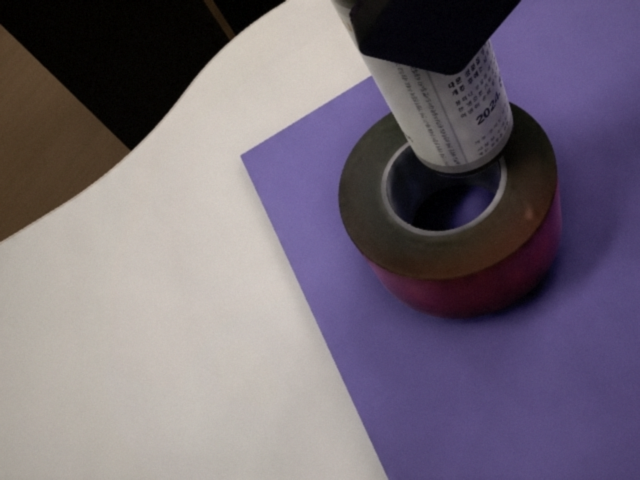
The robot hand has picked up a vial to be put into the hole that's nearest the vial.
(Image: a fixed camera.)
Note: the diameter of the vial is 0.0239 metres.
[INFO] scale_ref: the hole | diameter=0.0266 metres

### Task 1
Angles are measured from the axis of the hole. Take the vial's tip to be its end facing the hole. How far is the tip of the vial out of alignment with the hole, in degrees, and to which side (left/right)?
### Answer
3.0 degrees, right
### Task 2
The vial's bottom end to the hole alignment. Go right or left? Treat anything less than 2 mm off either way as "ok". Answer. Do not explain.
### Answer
left
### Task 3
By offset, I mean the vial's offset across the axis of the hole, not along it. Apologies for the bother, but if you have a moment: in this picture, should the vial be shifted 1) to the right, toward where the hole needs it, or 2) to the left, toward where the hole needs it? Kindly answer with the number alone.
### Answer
2
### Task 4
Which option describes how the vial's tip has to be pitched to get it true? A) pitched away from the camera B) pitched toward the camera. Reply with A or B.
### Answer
B
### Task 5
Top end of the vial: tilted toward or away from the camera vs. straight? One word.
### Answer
toward
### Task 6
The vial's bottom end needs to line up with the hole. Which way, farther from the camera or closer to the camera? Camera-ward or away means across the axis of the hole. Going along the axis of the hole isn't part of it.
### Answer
closer
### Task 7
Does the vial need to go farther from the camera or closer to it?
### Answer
Closer to the camera, by 8.3 mm.
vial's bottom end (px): x=463, y=136
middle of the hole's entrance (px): x=441, y=179
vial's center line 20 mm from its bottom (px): x=443, y=87
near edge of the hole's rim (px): x=457, y=226
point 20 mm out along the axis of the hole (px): x=422, y=131
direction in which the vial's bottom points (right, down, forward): [0.39, 0.40, 0.83]
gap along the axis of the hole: 0.0018 m
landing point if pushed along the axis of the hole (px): x=465, y=140
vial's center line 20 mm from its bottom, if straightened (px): x=447, y=83
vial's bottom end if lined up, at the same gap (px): x=440, y=175
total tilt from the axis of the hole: 3.5 degrees
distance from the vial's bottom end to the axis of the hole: 0.0116 m
